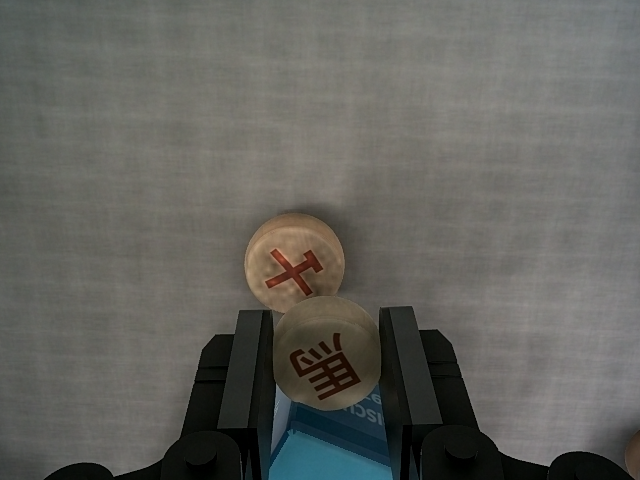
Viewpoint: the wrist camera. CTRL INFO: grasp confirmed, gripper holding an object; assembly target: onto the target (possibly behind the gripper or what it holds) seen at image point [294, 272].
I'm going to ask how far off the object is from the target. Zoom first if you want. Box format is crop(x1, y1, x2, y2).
crop(240, 170, 480, 410)
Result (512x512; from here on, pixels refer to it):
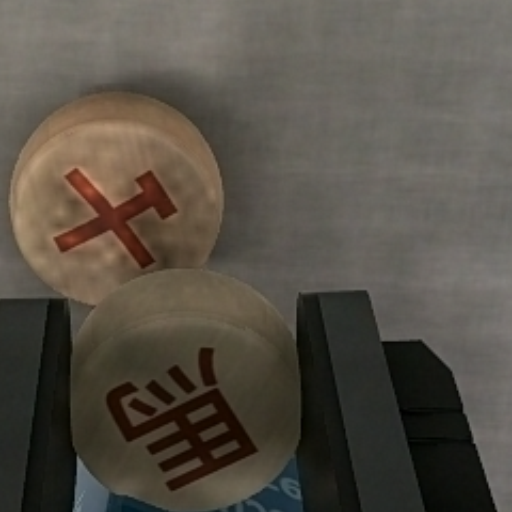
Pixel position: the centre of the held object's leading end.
[184, 364]
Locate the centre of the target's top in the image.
[115, 219]
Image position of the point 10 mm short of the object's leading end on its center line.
[185, 417]
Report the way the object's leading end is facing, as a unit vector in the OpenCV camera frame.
[-0.01, -0.39, 0.92]
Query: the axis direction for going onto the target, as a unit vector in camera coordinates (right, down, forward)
[-0.01, -0.39, 0.92]
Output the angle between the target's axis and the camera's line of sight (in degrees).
26
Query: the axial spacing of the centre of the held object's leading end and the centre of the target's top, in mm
16
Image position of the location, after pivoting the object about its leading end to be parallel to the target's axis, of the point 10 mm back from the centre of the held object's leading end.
[185, 416]
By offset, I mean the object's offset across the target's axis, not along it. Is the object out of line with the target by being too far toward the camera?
No
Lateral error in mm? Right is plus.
8 mm
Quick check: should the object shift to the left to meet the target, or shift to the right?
It should shift to the left.
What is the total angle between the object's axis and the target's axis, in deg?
0
